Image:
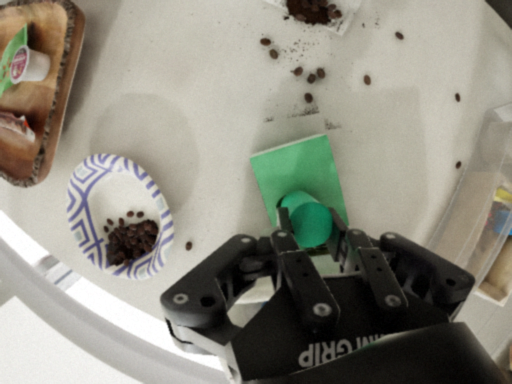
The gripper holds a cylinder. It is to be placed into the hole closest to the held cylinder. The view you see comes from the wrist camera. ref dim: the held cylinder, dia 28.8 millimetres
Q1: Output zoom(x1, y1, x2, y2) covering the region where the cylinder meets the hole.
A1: zoom(250, 160, 360, 270)
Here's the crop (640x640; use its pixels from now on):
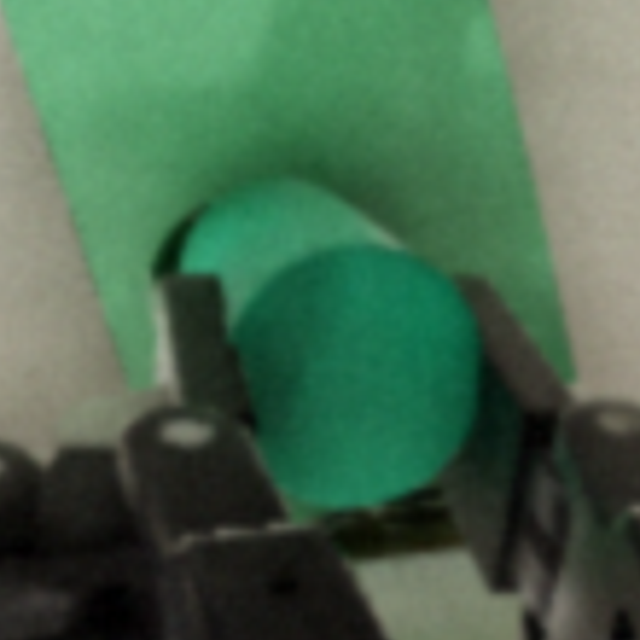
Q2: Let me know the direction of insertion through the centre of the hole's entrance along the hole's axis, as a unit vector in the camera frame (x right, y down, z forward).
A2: [0.06, -0.24, 0.97]
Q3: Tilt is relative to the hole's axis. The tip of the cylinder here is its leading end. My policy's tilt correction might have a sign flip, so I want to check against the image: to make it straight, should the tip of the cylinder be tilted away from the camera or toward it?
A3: The tip should be tilted toward the camera.
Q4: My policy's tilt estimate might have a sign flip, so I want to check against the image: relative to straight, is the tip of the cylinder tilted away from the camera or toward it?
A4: The tip is tilted away from the camera.
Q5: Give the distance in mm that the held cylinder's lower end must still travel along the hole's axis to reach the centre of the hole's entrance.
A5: Can't tell exactly from this far: roughly 0 to 14 mm. A closer look would settle it.
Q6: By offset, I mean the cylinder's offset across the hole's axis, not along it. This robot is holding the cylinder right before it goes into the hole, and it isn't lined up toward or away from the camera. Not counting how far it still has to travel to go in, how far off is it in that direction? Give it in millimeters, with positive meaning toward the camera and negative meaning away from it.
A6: +2.2 mm
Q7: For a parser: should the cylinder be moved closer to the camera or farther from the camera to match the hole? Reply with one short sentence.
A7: It should be moved farther from the camera.
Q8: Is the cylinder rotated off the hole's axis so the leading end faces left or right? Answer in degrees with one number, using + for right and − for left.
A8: -4
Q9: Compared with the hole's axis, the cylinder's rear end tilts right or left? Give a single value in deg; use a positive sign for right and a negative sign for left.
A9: 4
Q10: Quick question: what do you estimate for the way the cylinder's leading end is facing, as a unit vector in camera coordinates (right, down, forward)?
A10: [0.03, -0.12, 0.99]
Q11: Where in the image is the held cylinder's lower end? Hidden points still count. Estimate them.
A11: (276, 275)
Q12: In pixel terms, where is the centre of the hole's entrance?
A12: (248, 290)
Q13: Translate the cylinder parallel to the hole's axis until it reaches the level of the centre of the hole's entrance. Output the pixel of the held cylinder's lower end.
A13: (273, 268)
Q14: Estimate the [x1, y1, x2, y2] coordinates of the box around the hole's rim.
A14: [149, 194, 347, 383]
